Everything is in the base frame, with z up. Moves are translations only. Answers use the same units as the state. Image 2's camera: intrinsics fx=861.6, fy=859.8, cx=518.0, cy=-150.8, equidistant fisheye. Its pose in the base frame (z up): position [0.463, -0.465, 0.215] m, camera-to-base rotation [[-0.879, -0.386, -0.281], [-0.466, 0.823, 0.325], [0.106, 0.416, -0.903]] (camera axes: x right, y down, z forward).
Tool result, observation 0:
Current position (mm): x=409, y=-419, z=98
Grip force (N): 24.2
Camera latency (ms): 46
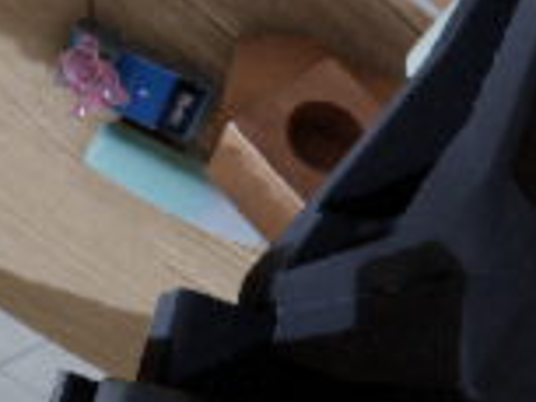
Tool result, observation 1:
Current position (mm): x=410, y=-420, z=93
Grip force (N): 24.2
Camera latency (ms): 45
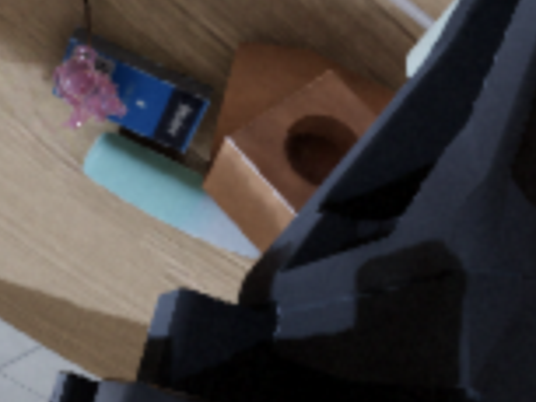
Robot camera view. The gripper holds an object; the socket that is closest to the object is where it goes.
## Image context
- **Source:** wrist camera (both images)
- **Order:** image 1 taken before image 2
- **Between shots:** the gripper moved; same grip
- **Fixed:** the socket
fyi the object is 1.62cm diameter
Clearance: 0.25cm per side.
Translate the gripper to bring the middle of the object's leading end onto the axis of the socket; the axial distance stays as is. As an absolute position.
x=415, y=-424, z=77

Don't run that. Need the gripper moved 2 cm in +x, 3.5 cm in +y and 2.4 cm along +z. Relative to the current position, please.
x=20, y=35, z=24
